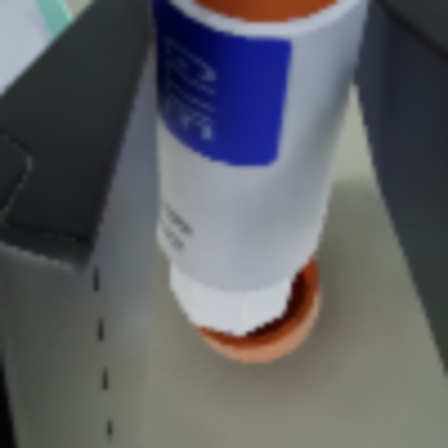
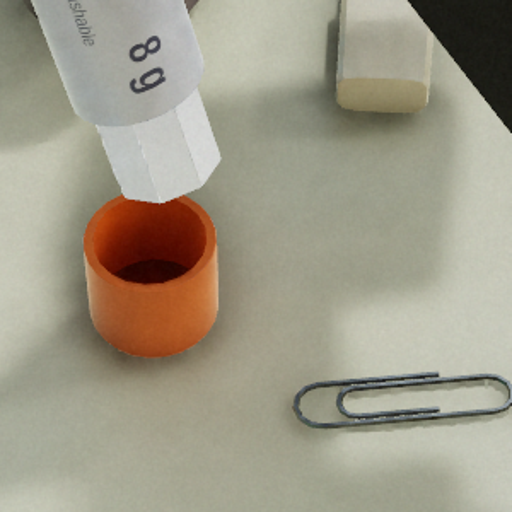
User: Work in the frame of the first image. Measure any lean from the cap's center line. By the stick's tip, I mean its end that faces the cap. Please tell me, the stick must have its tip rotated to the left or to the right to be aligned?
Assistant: To the right.

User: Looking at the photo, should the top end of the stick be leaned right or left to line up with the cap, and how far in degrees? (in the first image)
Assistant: Left, 8°

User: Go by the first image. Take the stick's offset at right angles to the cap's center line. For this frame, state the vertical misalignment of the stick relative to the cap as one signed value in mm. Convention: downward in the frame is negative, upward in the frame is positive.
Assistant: -3.7 mm

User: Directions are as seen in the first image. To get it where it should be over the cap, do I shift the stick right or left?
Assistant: right

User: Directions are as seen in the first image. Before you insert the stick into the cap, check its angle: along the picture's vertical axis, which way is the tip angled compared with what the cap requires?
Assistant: Down
